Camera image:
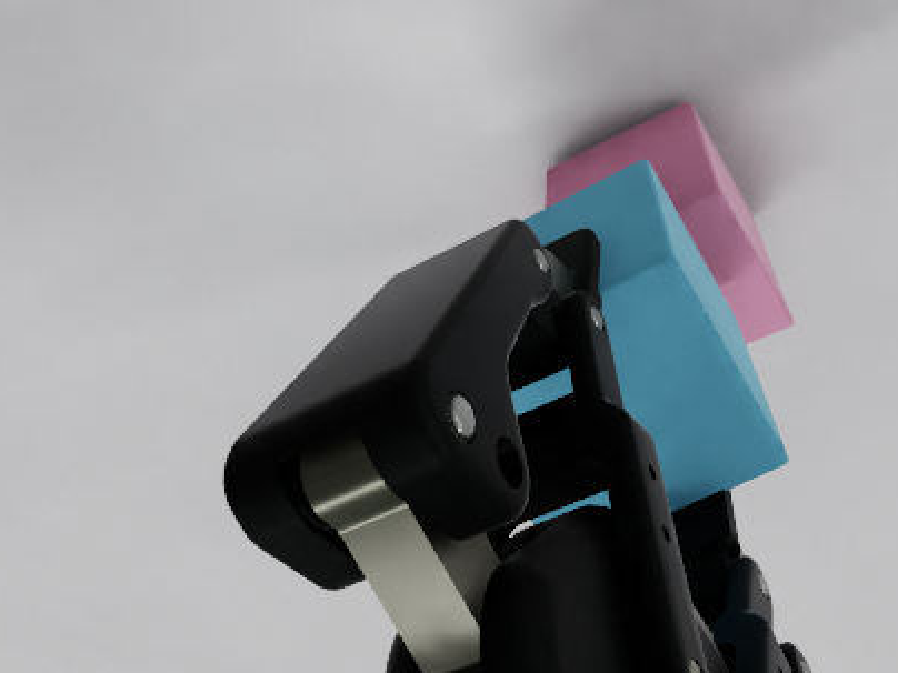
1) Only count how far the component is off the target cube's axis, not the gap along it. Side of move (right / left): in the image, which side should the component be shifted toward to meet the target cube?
Right
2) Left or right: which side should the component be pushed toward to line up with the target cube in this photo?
right
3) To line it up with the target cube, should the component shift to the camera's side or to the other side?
the other side
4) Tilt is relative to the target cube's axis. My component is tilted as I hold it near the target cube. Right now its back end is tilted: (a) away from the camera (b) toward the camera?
b
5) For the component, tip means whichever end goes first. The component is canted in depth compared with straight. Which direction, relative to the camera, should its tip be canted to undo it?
Toward the camera
